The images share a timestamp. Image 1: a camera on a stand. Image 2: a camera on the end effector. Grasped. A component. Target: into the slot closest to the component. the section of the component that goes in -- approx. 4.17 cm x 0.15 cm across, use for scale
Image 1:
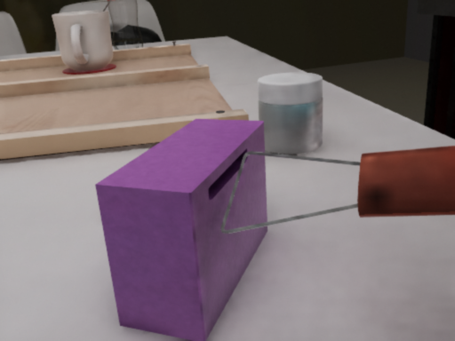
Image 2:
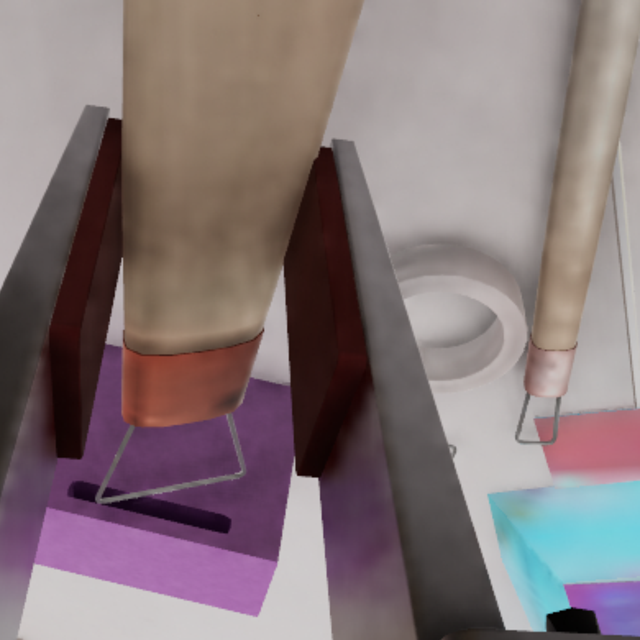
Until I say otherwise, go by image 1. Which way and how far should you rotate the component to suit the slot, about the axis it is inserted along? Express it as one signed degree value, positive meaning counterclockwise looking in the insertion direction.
-26°

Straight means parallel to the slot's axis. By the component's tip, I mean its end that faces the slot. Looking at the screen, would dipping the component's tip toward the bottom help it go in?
No

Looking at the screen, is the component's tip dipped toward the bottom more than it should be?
Yes

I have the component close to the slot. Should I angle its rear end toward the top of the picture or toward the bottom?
Bottom

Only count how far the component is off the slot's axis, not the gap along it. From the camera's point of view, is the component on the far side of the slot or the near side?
The near side

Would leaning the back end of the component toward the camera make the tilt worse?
Yes

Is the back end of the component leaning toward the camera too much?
Yes

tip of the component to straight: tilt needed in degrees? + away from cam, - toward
-6°

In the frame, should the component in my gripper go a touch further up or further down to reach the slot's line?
up

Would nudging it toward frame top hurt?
No

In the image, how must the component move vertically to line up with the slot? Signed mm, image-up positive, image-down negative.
+7 mm

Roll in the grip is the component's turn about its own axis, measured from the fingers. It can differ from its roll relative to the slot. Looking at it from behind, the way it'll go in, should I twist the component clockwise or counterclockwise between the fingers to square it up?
clockwise

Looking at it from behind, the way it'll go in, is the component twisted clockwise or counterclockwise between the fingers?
counterclockwise

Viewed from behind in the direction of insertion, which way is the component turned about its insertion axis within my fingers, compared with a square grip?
Anticlockwise
